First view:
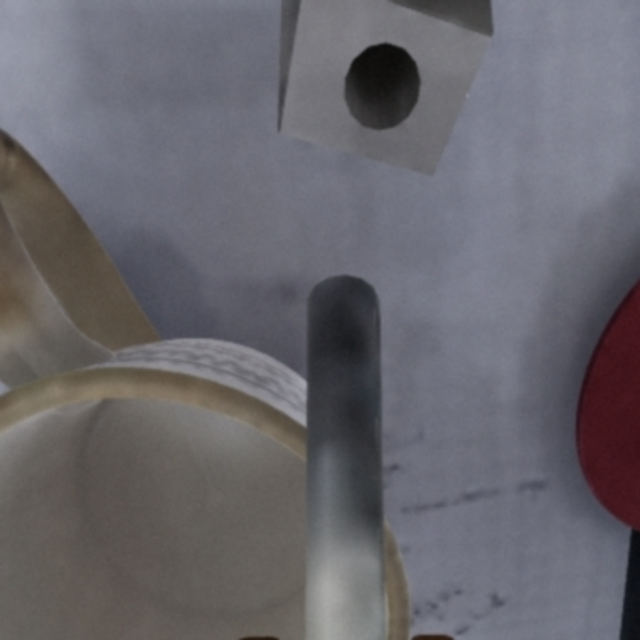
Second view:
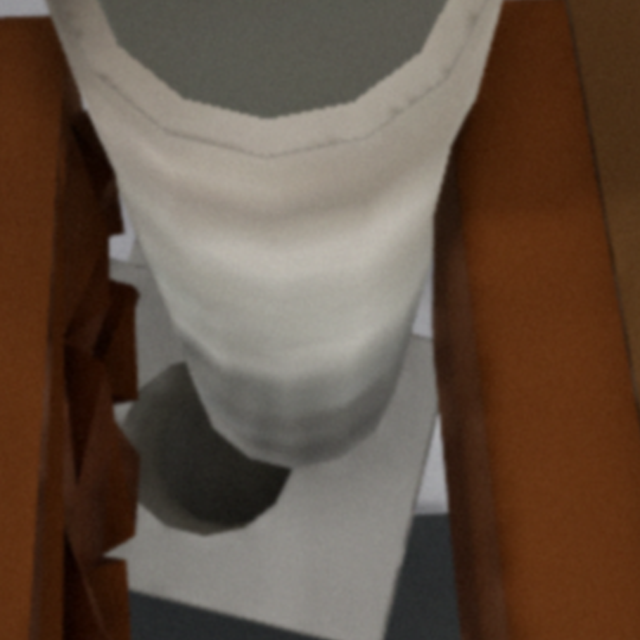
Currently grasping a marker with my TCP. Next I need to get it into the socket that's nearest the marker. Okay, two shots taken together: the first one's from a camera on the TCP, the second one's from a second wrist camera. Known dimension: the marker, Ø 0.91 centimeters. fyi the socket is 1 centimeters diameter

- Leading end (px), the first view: [343, 299]
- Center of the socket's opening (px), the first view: [382, 89]
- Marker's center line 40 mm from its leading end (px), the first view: [345, 617]
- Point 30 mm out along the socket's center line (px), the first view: [387, 280]
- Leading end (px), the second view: [296, 368]
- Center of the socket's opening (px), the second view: [207, 445]
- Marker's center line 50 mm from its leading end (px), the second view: [282, 113]
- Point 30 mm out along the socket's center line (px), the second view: [180, 433]
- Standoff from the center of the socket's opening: 30.0 mm
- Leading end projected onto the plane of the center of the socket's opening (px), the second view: [298, 394]
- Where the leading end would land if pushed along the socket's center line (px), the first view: [342, 112]
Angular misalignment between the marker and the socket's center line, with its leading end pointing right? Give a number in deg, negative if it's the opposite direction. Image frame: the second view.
0
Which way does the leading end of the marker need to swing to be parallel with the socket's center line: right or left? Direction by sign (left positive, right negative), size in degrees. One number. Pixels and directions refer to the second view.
0
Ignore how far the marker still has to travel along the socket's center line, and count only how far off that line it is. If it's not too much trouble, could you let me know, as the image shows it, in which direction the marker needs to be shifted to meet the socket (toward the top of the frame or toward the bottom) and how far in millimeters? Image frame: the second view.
Toward the bottom of the frame, 2.9 mm
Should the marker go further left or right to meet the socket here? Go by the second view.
left
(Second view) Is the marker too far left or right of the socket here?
right
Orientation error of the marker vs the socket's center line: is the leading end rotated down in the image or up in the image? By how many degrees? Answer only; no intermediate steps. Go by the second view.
Down, 4°
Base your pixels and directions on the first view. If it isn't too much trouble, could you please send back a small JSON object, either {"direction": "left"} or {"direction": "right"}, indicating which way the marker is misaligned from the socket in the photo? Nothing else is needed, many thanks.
{"direction": "left"}
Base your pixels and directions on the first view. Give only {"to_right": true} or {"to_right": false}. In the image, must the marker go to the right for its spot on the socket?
{"to_right": true}
